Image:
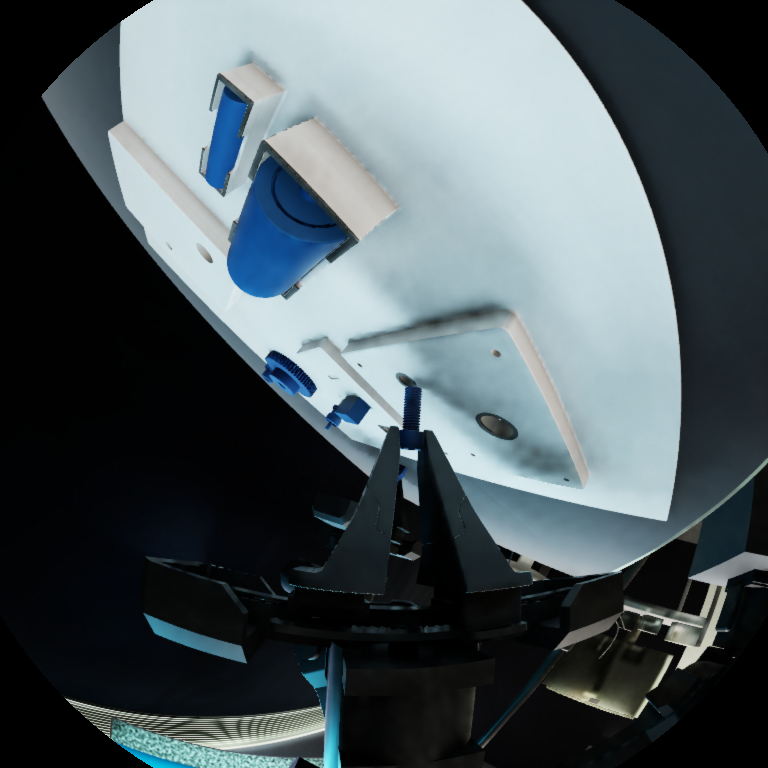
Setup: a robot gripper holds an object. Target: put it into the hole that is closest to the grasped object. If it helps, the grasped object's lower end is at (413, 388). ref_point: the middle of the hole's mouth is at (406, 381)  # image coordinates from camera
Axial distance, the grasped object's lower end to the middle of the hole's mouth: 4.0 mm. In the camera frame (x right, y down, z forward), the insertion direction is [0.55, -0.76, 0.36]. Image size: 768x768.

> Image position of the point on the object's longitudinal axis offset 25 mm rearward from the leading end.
(409, 442)
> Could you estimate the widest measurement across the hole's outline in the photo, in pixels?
18 px
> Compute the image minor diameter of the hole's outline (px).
7 px
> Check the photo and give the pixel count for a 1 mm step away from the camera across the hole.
0.8
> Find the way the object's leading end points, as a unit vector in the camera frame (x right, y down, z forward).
[0.09, -0.96, 0.26]
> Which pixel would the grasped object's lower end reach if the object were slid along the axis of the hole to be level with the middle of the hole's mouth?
(417, 382)
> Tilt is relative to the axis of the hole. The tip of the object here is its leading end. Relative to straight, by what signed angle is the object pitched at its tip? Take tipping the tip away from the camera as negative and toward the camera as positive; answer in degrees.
+6°
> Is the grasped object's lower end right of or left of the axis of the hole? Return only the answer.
right
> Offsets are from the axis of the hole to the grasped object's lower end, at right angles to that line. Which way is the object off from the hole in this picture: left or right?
right
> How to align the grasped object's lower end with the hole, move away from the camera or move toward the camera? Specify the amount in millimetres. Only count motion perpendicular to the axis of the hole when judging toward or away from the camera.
away, 6.7 mm
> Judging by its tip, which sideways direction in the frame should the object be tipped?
Right
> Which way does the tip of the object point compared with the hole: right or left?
Left
